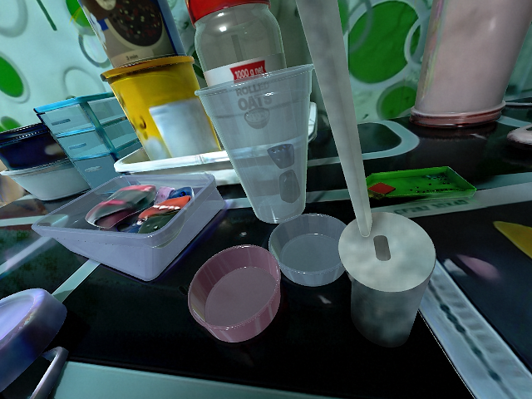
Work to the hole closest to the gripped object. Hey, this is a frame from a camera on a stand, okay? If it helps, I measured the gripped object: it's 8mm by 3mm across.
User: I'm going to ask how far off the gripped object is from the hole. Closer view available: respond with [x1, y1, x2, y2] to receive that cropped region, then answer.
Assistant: [300, 170, 430, 300]
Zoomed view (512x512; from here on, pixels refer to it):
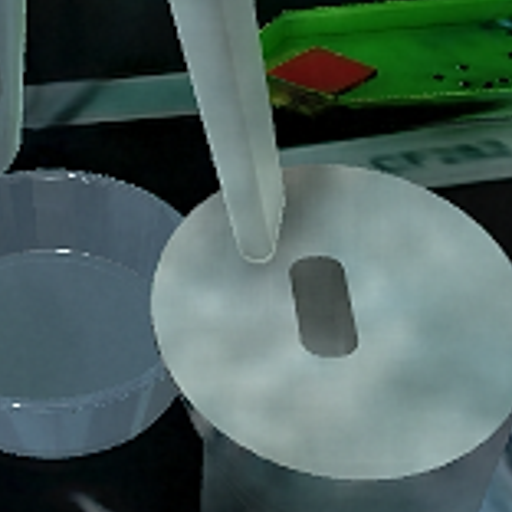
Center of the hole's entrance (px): (322, 305)
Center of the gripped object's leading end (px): (262, 224)
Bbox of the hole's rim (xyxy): [290, 256, 358, 357]
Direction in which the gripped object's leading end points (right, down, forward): [0.45, 0.52, 0.73]
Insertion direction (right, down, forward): [0.44, 0.56, 0.70]
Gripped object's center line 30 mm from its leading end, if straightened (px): (220, 26)
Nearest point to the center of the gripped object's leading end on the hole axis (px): (322, 303)
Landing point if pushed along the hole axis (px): (262, 226)

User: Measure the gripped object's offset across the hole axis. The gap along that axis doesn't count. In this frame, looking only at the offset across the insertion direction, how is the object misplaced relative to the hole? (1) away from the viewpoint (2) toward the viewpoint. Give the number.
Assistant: 1

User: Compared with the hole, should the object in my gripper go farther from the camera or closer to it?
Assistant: It should go closer to the camera.

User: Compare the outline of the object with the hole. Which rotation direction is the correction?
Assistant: Counterclockwise

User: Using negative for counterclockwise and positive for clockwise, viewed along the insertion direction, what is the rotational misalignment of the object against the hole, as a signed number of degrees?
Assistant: +17.1°

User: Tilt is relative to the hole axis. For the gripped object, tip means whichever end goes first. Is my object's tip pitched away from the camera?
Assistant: Yes.

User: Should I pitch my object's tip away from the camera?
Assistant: No.
